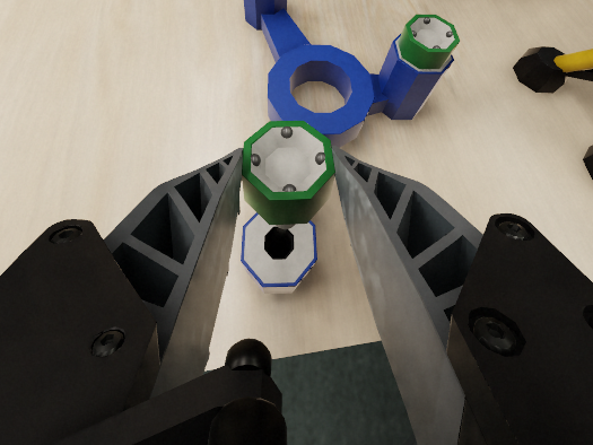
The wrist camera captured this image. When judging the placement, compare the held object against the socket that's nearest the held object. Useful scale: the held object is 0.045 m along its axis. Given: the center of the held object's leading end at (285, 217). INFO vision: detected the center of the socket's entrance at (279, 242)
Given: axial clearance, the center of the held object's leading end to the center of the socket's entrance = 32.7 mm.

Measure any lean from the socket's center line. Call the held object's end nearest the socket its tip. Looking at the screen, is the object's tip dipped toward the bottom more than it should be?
Yes

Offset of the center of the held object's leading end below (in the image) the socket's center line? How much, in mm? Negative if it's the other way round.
-4

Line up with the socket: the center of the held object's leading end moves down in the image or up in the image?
Down
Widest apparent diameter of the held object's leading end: 25 px
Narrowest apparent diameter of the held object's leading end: 25 px
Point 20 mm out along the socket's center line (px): (279, 233)
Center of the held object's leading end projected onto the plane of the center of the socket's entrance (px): (283, 234)
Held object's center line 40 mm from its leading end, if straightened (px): (288, 187)
